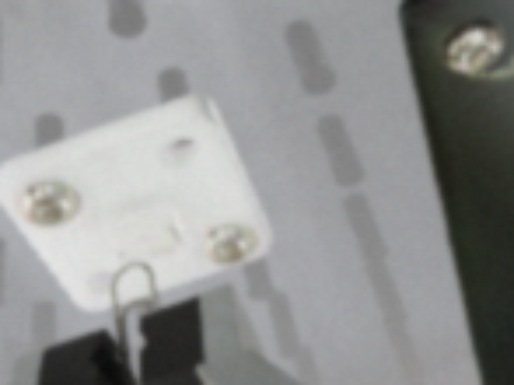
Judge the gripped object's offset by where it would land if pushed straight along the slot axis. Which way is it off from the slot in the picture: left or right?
Left
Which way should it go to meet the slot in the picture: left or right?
Right
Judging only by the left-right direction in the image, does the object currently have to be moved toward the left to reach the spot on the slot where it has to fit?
No
